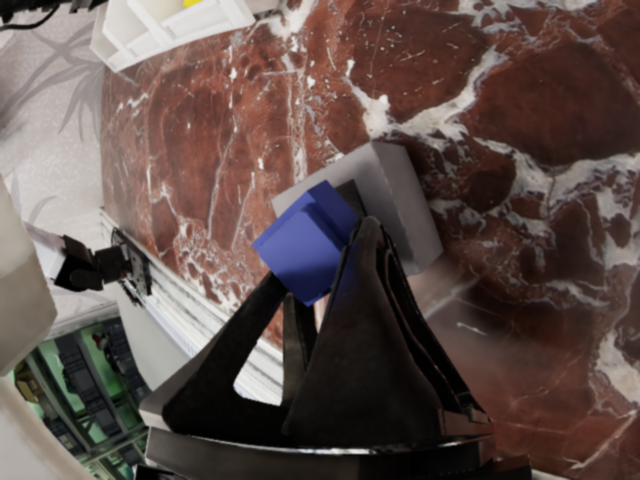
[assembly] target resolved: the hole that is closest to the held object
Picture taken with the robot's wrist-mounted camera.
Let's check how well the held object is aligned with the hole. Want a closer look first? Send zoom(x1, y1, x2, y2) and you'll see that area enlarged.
zoom(260, 60, 480, 280)
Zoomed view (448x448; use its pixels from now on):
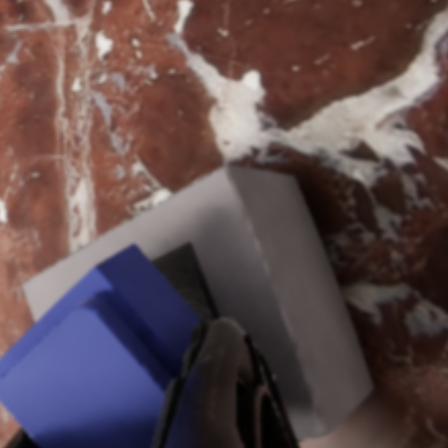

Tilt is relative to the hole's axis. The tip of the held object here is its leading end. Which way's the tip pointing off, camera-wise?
Away from the camera.

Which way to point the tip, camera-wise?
Toward the camera.

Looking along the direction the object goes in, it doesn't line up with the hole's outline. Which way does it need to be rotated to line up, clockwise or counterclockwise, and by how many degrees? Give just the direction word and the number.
clockwise 15

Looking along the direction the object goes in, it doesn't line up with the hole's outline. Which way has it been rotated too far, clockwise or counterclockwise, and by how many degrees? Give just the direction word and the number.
counterclockwise 15

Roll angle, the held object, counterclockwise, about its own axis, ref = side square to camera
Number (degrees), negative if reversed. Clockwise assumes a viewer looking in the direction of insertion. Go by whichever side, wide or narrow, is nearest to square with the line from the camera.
-8

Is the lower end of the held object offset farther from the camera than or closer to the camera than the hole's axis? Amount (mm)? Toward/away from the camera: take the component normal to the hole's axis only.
3 mm closer

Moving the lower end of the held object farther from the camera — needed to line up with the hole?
yes

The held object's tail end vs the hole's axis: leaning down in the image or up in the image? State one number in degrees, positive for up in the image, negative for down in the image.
-14

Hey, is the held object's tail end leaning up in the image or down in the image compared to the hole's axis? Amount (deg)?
14 degrees down

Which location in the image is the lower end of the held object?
(132, 355)

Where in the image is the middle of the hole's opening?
(154, 353)

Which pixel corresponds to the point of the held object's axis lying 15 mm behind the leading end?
(104, 386)

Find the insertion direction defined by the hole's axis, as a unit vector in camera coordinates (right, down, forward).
[0.61, -0.21, 0.76]

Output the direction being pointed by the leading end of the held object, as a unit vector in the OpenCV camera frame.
[0.34, -0.37, 0.86]

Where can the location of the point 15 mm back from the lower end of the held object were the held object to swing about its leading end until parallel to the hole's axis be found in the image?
(81, 372)

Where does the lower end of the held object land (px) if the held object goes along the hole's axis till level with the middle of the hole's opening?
(162, 345)

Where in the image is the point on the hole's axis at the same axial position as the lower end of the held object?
(124, 364)
